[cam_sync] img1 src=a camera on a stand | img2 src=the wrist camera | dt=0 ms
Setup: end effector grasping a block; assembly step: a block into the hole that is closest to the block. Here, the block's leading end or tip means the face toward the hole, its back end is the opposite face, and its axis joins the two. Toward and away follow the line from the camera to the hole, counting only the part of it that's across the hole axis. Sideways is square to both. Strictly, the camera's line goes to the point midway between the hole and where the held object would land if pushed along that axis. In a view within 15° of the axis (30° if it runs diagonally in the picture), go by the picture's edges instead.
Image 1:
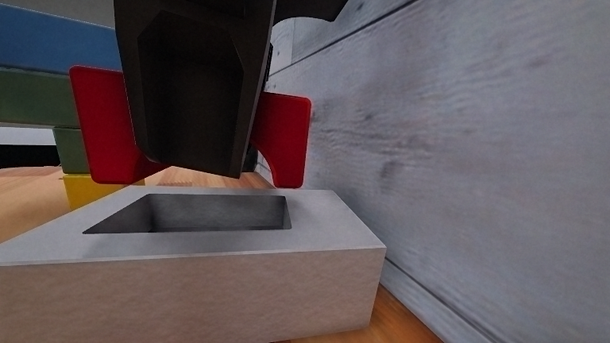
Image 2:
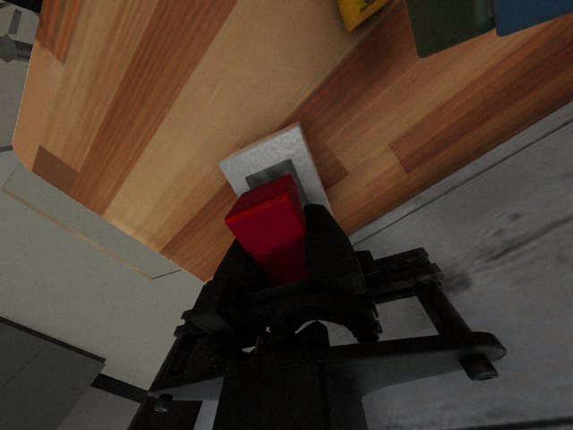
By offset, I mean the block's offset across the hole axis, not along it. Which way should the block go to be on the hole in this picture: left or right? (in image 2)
left
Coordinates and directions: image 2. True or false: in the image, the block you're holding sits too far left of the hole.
False
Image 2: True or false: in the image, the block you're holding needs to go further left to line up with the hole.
True
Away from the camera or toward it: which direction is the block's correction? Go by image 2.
Toward the camera.
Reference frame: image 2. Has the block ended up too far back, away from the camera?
Yes
